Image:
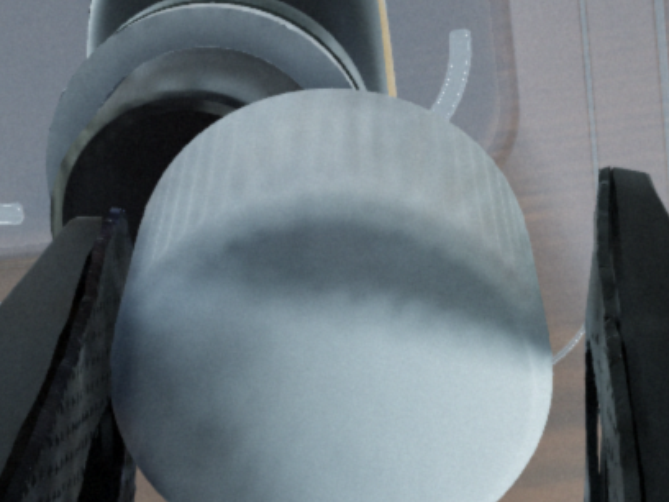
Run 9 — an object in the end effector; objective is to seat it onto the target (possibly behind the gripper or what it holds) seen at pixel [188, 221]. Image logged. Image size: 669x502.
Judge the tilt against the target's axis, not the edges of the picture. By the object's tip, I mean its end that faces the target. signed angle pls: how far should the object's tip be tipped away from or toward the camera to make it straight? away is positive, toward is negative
+11.8°
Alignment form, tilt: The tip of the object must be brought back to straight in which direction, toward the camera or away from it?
The tip must be brought back 11.8° away from the camera.
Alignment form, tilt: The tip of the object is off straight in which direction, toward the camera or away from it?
The tip is off straight by 11.8° toward the camera.
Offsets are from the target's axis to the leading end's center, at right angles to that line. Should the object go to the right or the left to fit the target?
It should go to the left.
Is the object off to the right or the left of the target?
It's off to the right.
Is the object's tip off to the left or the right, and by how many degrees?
The left, 4.0°
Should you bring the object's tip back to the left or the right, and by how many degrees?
The right, 4.0°
